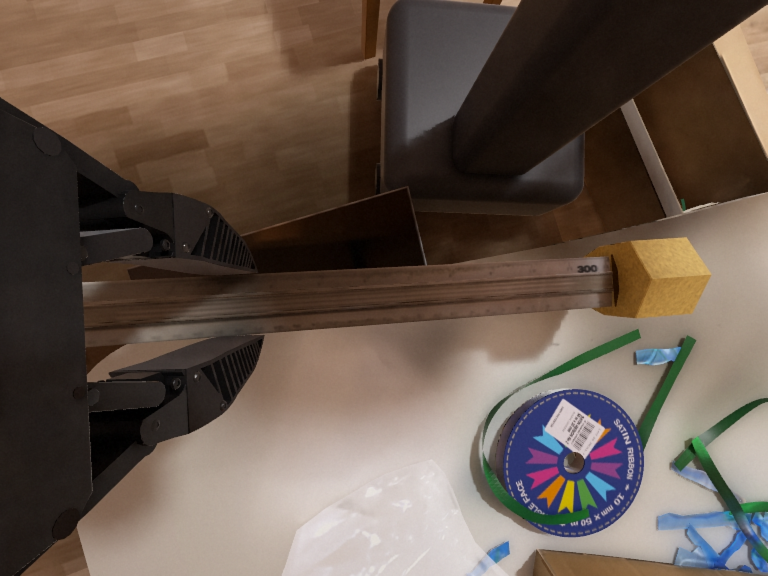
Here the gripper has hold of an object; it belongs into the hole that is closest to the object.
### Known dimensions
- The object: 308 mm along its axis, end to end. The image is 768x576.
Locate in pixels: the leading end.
(611, 281)

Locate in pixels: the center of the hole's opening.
(615, 280)

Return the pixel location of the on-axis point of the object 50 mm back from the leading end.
(539, 286)

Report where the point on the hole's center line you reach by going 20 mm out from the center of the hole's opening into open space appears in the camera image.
(585, 282)

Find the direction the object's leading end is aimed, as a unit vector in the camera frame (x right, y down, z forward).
[0.98, -0.06, 0.17]

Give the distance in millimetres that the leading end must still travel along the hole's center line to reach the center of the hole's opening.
3.3 mm

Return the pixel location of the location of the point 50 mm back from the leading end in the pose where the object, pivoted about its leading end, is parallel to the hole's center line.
(535, 287)

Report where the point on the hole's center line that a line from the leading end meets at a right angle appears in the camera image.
(610, 280)

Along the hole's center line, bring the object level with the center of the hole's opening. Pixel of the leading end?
(616, 281)

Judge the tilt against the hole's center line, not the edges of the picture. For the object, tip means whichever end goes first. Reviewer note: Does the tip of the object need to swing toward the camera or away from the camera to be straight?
The tip needs to swing 5.2° toward the camera.

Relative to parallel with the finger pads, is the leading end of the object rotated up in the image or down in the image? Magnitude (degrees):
Down, 0.7°

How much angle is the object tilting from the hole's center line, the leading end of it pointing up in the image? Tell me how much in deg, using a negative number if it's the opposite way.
-0.5

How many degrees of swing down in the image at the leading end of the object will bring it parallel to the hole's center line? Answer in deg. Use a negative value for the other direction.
-0.5
